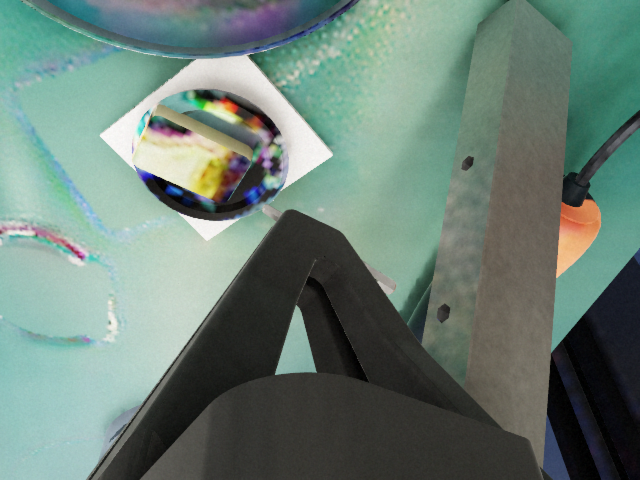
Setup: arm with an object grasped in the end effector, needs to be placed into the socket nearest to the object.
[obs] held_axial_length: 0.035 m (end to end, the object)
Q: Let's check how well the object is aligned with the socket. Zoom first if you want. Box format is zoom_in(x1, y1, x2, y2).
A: zoom_in(360, 250, 470, 360)
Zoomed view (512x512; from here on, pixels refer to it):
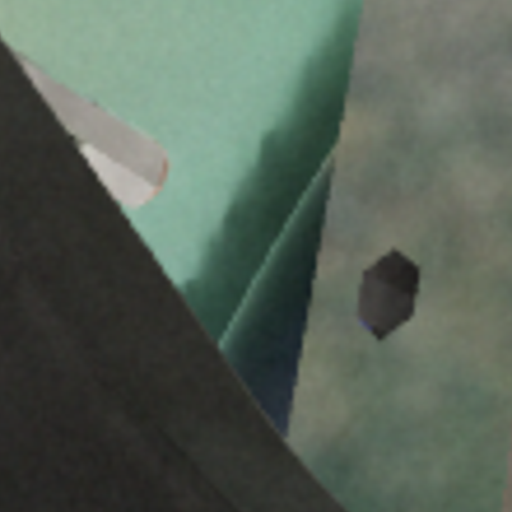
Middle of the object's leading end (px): (155, 180)
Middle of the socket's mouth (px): (387, 293)
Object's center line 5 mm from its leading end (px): (74, 129)
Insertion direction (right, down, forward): [0.81, 0.43, 0.40]
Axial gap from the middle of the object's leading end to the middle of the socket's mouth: 13.6 mm
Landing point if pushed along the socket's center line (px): (358, 284)
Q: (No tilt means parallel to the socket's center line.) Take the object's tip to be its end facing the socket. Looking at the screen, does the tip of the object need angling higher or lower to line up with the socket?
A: Higher
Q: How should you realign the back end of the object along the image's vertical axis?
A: Tilt it down
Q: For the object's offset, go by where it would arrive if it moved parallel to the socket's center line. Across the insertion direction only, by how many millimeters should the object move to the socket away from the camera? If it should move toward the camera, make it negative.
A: -2.4 mm
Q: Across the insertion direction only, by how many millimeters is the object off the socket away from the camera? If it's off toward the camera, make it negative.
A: +2.4 mm
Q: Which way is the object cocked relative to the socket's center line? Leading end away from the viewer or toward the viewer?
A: Toward
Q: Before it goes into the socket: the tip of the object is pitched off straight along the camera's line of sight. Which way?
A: Toward the lens
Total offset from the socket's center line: 2.4 mm
